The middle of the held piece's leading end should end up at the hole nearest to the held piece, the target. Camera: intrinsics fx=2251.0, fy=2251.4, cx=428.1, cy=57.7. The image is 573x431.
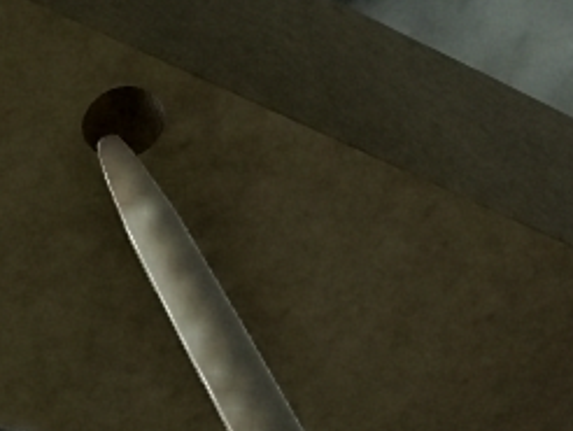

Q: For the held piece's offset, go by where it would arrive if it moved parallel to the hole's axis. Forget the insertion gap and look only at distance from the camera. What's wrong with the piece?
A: Too far from the camera.
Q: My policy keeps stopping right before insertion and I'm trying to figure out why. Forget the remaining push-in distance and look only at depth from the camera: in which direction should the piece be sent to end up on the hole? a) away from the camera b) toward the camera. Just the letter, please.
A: b
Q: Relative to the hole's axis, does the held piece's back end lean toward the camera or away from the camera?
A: Away
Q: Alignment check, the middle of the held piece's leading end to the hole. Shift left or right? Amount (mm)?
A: Right, 2 mm
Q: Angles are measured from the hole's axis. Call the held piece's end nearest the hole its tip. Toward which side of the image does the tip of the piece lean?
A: Left
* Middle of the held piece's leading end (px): (107, 141)
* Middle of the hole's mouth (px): (123, 122)
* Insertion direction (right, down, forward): [-0.30, -0.49, 0.82]
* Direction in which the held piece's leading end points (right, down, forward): [-0.41, -0.53, 0.74]
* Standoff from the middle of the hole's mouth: 1 mm
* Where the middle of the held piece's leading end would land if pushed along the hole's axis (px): (105, 135)
